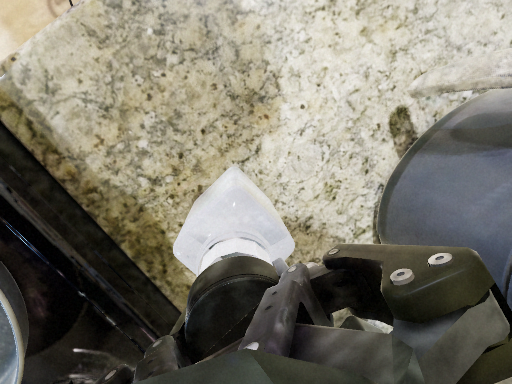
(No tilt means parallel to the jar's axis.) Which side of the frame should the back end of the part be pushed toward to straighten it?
Left

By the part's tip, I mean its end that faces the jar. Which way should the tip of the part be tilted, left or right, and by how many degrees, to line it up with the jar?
Right, 5 degrees

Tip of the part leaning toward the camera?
Yes

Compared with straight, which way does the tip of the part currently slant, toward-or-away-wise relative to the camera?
Toward the camera
